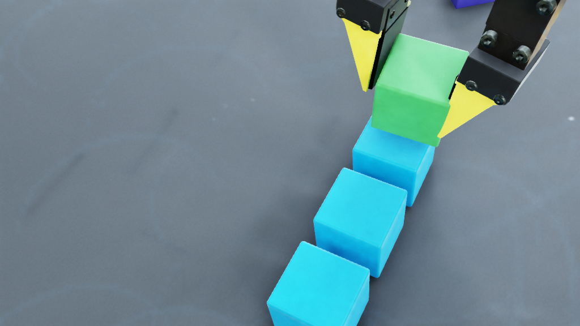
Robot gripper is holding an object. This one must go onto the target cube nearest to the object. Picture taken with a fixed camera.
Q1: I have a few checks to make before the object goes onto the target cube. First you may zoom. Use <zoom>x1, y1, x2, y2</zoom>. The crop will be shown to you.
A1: <zoom>310, 30, 510, 230</zoom>
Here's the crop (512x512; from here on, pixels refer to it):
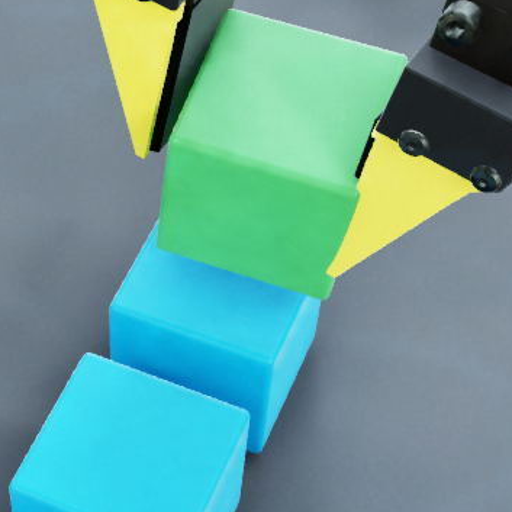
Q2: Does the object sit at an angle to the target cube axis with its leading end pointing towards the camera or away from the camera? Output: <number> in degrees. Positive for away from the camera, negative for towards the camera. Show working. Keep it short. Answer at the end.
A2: If it were straight, the object would be seen about 41° from end-on
It's seen about 37° from end-on
Its top leans 41 - 37 = 4° towards the camera, so its leading end points away from the camera
So: 4
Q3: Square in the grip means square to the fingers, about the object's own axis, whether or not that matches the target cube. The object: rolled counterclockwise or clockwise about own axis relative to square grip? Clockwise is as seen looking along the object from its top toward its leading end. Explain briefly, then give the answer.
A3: Across its leading end, its midline runs from (181, 184) to (350, 235)
Square in the fingers, that would run from (189, 171) to (343, 249)
So it's rolled about 12° counterclockwise
So: counterclockwise
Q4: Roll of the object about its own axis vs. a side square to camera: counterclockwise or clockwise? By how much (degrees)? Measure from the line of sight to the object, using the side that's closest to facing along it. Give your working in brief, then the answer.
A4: Across its leading end, its midline runs from (181, 184) to (350, 235)
Square to the camera, that would run from (179, 192) to (352, 227)
So it's rolled about 7° clockwise
So: 7 degrees clockwise
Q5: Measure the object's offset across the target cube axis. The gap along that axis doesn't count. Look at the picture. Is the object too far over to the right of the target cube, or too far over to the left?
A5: right
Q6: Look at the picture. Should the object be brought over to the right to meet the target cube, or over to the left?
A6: left
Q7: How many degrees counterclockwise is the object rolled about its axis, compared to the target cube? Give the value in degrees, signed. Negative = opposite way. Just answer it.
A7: 4
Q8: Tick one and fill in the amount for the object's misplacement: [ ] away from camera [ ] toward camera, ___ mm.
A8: Away from camera, 8.0 mm
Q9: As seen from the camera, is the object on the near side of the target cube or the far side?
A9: far
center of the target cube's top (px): (221, 271)
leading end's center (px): (264, 209)
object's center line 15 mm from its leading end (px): (277, 155)
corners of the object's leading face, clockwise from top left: (208, 121), (373, 169), (326, 304), (153, 250)
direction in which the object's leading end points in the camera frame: [0.05, 0.52, 0.86]
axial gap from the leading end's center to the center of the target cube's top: 8.1 mm
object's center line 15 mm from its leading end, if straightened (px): (271, 149)
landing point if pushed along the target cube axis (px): (261, 239)
